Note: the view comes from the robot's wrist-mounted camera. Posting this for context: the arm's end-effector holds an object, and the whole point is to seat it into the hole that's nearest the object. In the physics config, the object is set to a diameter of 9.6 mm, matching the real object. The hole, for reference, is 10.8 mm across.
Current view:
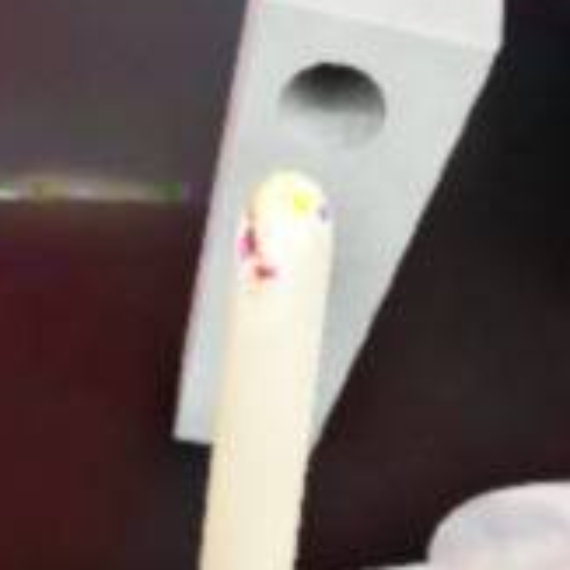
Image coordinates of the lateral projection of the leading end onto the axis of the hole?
(327, 156)

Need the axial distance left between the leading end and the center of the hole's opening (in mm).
5 mm

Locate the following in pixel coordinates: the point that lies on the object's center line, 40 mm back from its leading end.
(247, 559)

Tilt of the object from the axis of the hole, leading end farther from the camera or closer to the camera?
closer

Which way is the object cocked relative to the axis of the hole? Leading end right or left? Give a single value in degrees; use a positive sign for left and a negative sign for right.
-1

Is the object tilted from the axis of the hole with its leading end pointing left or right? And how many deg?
right, 1 degree

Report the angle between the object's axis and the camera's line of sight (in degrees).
52 degrees

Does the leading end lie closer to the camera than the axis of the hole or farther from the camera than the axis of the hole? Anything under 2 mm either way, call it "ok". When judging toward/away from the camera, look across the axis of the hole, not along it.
farther

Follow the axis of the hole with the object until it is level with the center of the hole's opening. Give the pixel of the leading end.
(294, 139)

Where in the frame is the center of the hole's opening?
(331, 110)
